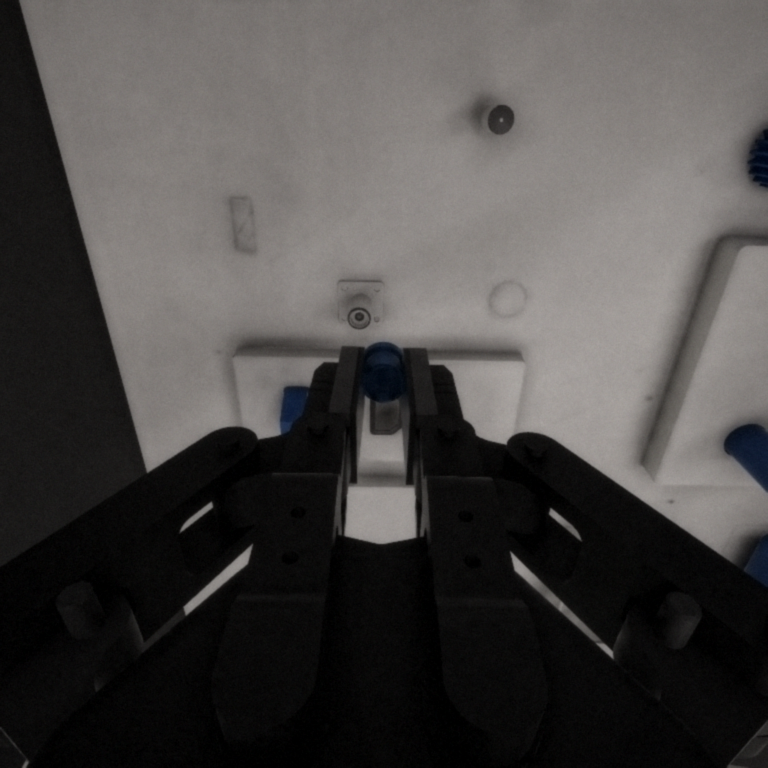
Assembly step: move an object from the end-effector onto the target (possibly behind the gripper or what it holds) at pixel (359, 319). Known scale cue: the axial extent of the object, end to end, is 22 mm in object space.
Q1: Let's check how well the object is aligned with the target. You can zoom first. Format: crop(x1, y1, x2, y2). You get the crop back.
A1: crop(290, 270, 440, 420)
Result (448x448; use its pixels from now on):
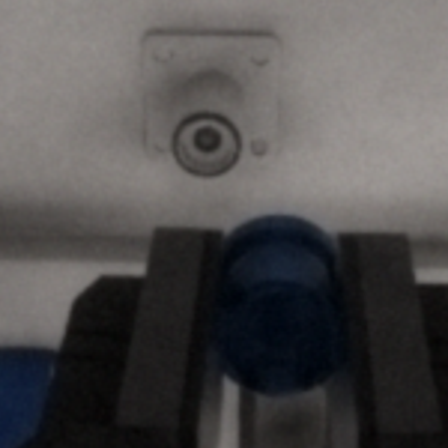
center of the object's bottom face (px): [278, 273]
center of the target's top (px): [206, 146]
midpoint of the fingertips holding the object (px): [276, 348]
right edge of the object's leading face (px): [345, 277]
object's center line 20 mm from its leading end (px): [276, 367]
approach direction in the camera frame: [0.00, -0.49, 0.87]
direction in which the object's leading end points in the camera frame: [0.00, -0.49, 0.87]
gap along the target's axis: 24.6 mm
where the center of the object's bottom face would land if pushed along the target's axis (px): [278, 181]
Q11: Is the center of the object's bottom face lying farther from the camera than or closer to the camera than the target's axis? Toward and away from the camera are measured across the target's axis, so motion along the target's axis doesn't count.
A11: farther
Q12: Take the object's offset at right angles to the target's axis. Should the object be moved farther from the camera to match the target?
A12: No
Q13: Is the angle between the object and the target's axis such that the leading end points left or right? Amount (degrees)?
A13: 0°
